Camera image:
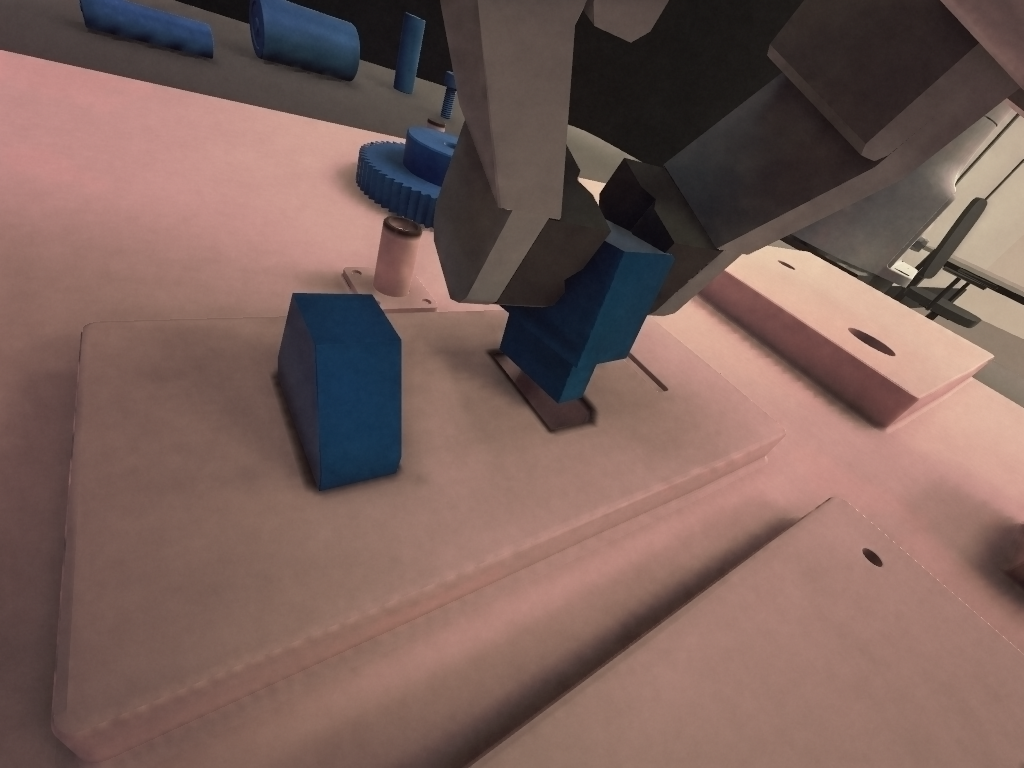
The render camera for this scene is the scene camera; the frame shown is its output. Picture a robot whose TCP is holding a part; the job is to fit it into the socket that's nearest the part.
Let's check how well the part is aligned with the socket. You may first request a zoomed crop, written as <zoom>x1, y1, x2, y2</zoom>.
<zoom>450, 200, 730, 480</zoom>
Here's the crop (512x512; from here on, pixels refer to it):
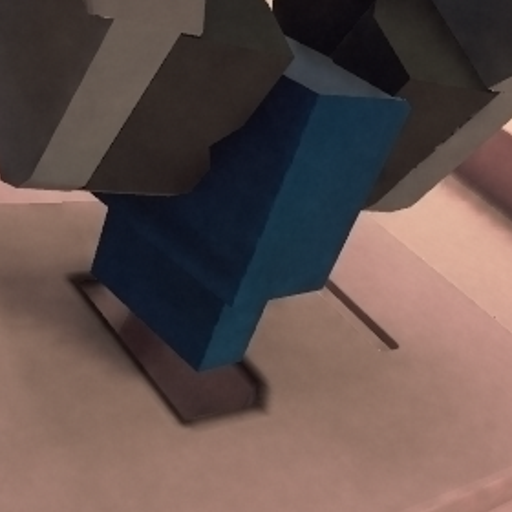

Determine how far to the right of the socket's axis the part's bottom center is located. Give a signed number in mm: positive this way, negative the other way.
-1.3

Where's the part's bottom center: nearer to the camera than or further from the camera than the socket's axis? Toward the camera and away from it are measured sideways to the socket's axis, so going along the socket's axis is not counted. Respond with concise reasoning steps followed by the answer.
Bottom at (170, 313), socket at (173, 337)
Gap along the axis ≈ 3.6 mm
Pushed straight in, it lands at (156, 341)
Its miss has a component of 10.5 px nearer to the camera
Scale that way ≈ 5.73 px/mm
Offset = 10.5 / 5.73 = 1.8 mm
Answer: nearer

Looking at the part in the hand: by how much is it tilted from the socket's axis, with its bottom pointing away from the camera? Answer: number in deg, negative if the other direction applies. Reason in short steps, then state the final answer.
Bottom at (170, 313)
10 mm back along its center line: (204, 221)
If it were straight, that would be at (211, 228)
The difference has a component of 3.2 px further from the camera
At about 5.03 px/mm, that's 3.2 / 5.03 = 0.6 mm
Its top leans asin(0.6 / 10) = 3° that way, so its bottom points nearer to the camera
Answer: -3

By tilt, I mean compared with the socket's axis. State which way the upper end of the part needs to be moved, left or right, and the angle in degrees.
Right, 4 degrees

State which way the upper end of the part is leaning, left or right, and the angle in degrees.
Left, 4 degrees

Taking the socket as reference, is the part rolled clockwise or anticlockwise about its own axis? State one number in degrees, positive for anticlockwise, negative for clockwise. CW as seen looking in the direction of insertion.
3

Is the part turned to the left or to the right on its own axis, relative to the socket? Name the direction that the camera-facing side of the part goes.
right

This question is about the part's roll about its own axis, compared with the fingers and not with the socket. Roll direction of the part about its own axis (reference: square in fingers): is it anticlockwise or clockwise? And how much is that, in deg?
anticlockwise, 11°

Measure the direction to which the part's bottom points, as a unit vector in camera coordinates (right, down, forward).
[-0.27, 0.80, 0.53]

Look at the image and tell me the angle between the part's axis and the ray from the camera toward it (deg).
61°

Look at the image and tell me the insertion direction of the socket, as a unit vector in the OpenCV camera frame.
[-0.32, 0.74, 0.59]
